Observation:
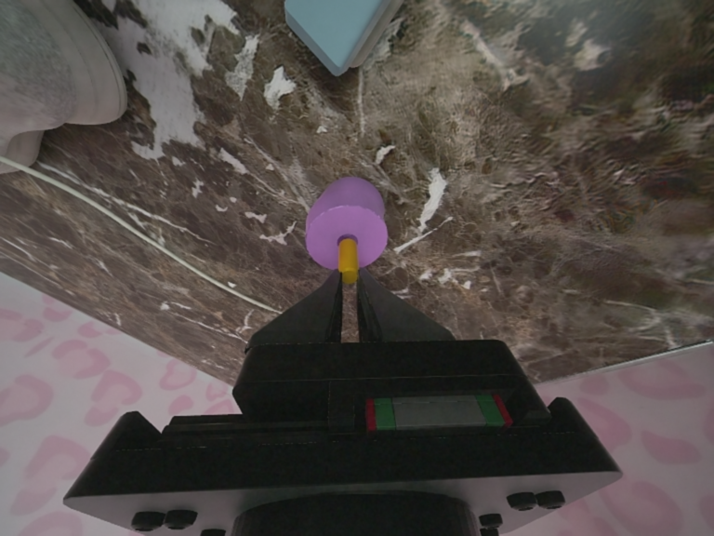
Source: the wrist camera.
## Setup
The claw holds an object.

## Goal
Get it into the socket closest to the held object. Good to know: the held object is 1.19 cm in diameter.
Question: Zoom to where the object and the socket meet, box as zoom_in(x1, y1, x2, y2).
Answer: zoom_in(290, 190, 390, 290)
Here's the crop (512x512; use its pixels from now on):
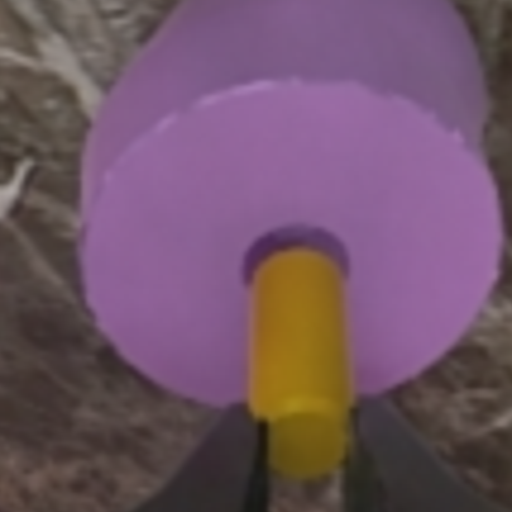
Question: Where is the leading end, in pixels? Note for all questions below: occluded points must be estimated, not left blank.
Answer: (297, 283)
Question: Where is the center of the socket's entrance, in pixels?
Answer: (295, 268)
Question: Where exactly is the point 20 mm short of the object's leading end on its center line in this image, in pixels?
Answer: (301, 378)
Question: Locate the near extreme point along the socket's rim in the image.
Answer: (288, 225)
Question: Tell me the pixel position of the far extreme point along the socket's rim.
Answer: (302, 309)
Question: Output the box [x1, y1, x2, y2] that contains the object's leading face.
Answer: [251, 244, 344, 320]
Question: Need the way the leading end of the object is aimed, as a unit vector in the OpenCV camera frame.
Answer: [-0.05, -0.63, 0.78]
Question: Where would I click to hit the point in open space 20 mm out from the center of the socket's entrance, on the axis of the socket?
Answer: (312, 368)
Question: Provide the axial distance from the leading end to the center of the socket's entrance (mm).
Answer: 8.2
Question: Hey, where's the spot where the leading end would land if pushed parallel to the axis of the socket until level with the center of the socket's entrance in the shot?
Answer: (291, 244)
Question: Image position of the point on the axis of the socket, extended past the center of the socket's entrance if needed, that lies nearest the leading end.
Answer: (302, 307)
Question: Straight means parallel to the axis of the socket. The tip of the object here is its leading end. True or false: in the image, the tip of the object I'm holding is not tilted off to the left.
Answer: True
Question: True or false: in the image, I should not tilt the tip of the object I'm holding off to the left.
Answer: False
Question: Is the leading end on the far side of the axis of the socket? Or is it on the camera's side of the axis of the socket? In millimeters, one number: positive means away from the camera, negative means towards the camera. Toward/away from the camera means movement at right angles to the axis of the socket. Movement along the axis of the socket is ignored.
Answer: -4.2
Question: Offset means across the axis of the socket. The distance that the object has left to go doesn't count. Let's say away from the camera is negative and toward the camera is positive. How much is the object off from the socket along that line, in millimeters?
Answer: +4.2 mm
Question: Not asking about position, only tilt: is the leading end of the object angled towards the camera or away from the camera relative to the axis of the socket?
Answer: away
